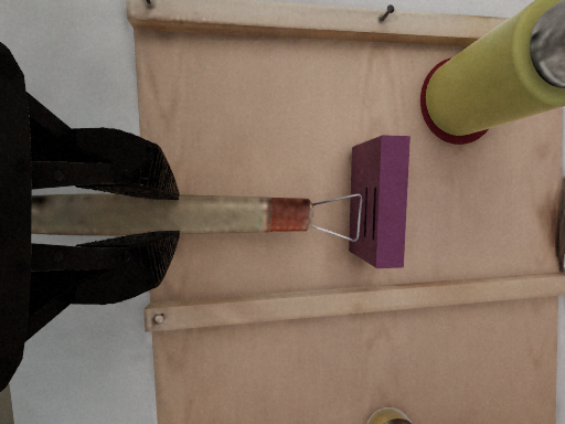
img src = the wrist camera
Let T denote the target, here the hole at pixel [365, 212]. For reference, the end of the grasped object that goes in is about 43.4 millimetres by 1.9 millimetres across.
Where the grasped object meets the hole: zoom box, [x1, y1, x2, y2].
[160, 130, 390, 360]
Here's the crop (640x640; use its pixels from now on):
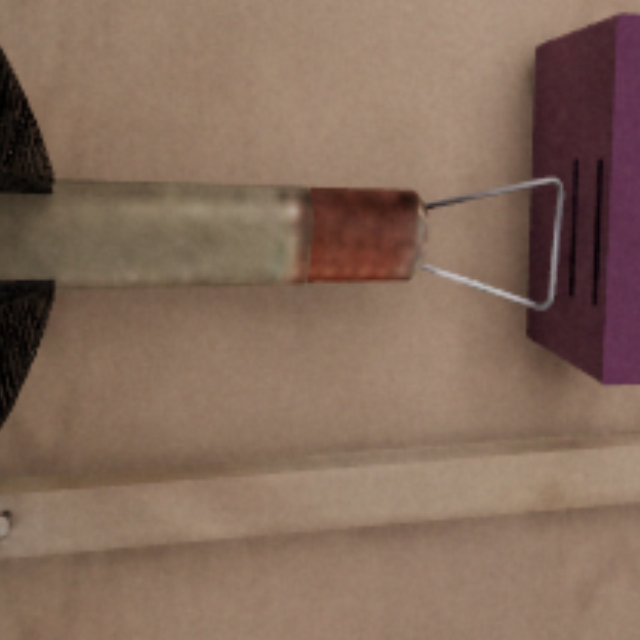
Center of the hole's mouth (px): (573,228)
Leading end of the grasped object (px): (558,244)
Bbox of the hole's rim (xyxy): [568, 157, 579, 298]
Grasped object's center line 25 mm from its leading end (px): (492,244)
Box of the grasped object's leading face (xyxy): [552, 182, 565, 305]
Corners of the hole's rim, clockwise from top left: (573,157), (579,157), (573,298), (568,296)
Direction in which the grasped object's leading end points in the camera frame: [0.94, 0.00, 0.34]
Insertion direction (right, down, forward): [0.99, 0.00, 0.13]
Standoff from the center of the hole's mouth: 0.0035 m
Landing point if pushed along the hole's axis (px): (568,244)
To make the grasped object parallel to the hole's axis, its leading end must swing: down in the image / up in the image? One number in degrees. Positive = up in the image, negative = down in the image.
0.3
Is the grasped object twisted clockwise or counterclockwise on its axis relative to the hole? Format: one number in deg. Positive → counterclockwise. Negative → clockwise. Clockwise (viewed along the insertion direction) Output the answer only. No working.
-2.8
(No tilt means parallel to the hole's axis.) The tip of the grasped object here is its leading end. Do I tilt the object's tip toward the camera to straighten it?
Yes.
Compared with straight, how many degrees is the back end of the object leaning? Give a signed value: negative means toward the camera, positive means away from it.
-12.4°
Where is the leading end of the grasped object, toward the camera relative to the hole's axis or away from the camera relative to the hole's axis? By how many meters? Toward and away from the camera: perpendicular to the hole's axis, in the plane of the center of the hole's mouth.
Hard to tell from this view: somewhere between 0.0000 m and 0.0100 m away. I'd look again from closer, or from another side.
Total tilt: 12.4°
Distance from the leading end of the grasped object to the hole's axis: 0.0065 m
